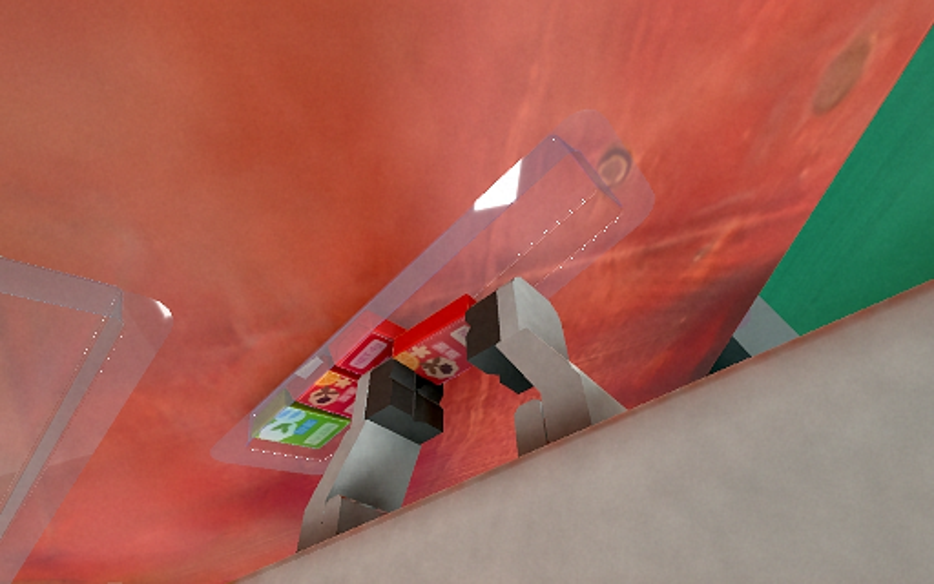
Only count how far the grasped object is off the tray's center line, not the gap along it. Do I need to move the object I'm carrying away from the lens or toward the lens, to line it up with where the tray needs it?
I need to move it away from the lens.

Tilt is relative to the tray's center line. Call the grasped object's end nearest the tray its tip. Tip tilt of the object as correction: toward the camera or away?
As correction, the tip should be tilted 6° toward the camera.

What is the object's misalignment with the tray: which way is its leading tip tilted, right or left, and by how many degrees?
Right, 17 degrees

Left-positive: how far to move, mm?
7 mm
